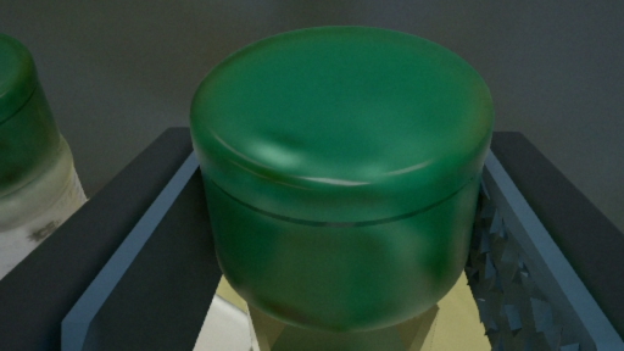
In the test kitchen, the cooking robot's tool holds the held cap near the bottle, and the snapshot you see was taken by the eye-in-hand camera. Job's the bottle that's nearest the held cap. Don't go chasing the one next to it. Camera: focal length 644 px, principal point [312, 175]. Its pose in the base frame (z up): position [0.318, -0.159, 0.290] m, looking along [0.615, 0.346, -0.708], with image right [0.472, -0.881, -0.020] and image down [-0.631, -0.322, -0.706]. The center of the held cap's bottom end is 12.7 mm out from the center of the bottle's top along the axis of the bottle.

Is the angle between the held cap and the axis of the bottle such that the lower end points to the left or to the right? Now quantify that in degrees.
1° right

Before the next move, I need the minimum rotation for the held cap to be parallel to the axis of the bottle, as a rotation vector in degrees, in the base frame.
[4, -5, 0]

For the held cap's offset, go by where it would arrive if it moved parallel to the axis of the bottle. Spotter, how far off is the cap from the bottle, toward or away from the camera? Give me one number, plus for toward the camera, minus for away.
-2.6 mm

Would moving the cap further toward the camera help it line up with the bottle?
Yes

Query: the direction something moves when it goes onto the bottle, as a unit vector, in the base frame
[0.00, 0.00, -1.00]

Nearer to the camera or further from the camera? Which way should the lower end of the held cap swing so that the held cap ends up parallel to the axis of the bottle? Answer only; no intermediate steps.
Further

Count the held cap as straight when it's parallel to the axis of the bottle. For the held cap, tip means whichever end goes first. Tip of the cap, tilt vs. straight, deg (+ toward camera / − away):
6°

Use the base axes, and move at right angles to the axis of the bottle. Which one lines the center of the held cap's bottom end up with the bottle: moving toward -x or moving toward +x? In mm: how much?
2.3 mm -x

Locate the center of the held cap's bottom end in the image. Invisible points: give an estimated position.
[340, 232]

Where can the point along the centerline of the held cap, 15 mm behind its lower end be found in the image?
[340, 144]

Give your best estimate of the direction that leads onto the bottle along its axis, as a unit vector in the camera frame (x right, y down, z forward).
[0.02, 0.71, 0.71]

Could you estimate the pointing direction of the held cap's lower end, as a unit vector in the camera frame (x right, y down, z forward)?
[0.03, 0.78, 0.63]

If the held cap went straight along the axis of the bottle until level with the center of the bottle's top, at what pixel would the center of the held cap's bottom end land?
[339, 286]

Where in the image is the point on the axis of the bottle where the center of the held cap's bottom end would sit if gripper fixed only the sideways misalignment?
[341, 247]
